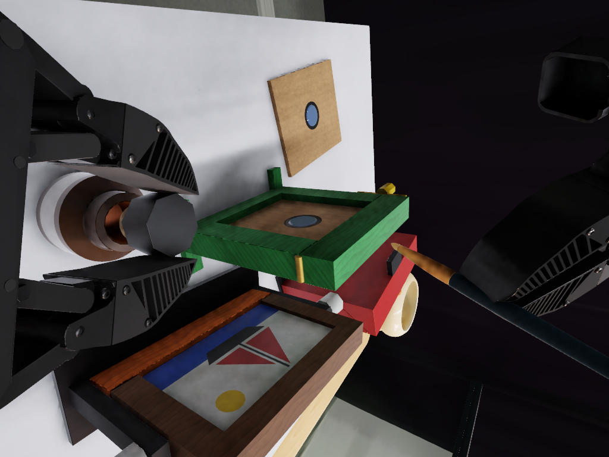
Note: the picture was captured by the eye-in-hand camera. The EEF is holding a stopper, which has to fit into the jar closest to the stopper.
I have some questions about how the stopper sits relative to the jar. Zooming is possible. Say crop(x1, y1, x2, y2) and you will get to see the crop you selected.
crop(60, 130, 210, 280)
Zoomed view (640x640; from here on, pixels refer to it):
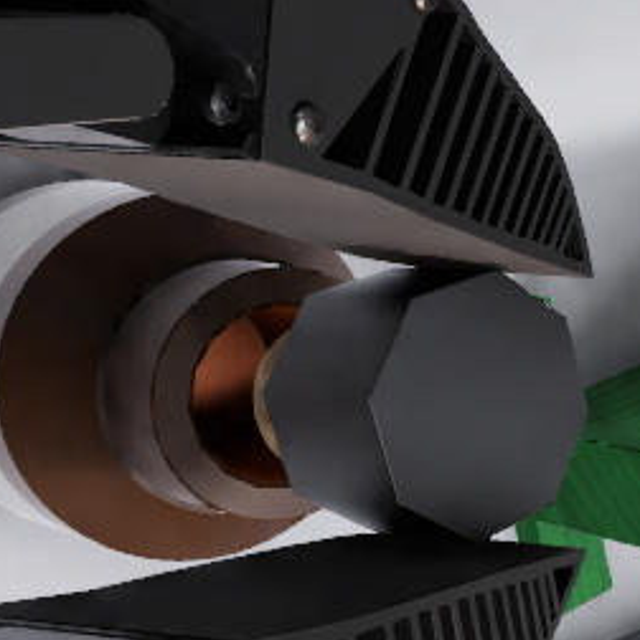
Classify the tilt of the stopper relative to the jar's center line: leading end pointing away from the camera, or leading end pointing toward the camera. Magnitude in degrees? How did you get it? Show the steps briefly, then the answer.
If it were straight, the stopper would be seen about 32° from end-on
It's seen about 36° from end-on
Its back end leans 36 - 32 = 4° away from the camera, so its leading end points toward the camera
=> toward, 4°
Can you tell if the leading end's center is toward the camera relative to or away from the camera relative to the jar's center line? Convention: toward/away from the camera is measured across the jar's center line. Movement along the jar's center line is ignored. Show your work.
Leading end at [323, 396], jar at [286, 395]
Gap along the axis ≈ 13.7 mm
Pushed straight in, it lands at [264, 384]
Its miss has a component of 24.6 px toward the camera
Scale that way ≈ 7.41 px/mm
Offset = 24.6 / 7.41 = 3.3 mm
=> toward
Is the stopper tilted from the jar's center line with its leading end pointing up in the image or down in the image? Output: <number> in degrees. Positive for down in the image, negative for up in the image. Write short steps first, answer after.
Leading end at [323, 396]
20 mm back along its center line: [434, 402]
If it were straight, that would be at [419, 417]
The difference has a component of 17.6 px up in the image
At about 8.45 px/mm, that's 17.6 / 8.45 = 2.1 mm
Its back end leans asin(2.1 / 20) = 6° that way, so its leading end points down in the image
=> +6
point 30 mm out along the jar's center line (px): [423, 424]
